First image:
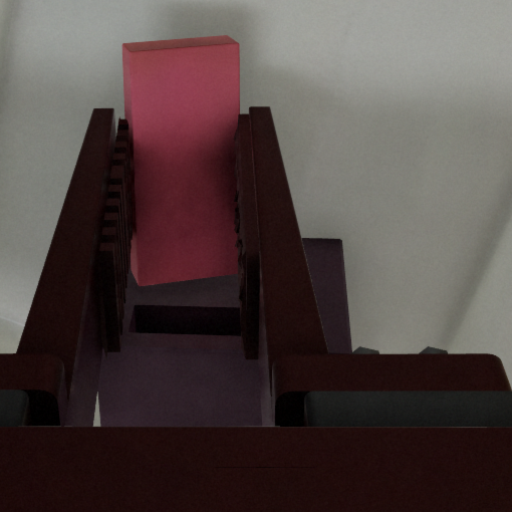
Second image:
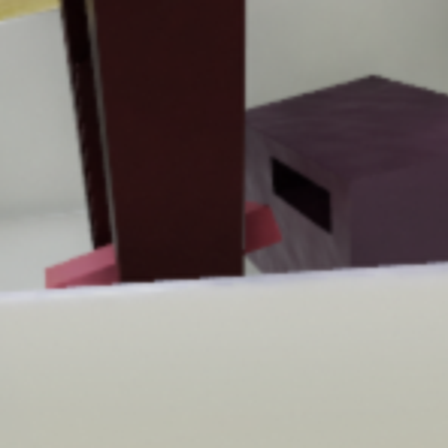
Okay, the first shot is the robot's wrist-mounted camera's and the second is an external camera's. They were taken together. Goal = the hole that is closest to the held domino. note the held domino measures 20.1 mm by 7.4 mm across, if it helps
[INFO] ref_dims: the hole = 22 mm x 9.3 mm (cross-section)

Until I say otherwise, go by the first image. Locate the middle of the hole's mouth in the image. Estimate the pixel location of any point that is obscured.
(187, 320)
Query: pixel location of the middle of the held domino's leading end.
(185, 272)
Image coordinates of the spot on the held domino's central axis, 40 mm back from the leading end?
(180, 71)
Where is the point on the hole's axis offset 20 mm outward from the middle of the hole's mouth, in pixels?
(183, 230)
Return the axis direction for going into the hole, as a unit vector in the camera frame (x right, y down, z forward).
[0.04, 0.91, 0.41]
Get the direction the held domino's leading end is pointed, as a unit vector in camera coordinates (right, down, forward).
[0.03, 0.95, 0.30]
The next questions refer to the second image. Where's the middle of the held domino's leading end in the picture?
(256, 217)
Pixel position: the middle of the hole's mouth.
(298, 192)
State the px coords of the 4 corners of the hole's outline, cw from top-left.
(270, 155), (330, 192), (331, 235), (273, 193)
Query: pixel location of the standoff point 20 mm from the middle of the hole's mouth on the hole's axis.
(201, 218)
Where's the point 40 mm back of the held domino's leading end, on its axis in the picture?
(73, 285)
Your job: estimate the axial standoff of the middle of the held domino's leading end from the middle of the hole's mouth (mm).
8.9 mm
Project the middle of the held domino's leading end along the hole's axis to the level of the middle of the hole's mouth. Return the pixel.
(300, 206)
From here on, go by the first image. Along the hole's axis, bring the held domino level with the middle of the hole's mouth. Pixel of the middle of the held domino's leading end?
(187, 311)
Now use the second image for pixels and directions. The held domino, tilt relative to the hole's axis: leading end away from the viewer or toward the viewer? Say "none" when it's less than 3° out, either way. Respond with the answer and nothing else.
toward
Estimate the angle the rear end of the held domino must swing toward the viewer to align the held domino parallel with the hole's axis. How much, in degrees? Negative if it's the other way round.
+4
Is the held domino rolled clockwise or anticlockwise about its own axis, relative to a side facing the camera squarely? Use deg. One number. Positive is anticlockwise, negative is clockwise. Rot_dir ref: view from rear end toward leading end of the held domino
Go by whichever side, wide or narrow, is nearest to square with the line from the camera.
-13
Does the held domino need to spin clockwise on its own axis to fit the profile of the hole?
yes
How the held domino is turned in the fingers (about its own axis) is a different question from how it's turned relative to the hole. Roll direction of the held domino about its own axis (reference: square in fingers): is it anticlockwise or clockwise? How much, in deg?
anticlockwise, 16°
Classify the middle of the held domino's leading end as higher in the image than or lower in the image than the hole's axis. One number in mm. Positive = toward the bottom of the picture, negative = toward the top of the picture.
+2.7
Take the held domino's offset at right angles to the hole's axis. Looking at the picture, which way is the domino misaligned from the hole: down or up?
Down
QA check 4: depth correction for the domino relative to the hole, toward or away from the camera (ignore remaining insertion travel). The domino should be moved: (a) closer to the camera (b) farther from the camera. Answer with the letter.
a
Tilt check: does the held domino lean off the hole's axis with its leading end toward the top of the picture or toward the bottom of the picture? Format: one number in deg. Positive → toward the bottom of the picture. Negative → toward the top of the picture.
-6
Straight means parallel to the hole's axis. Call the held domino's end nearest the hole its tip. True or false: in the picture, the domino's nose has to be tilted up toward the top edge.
False
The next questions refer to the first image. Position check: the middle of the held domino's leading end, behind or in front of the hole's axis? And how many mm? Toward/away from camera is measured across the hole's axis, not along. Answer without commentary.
behind, 3.0 mm
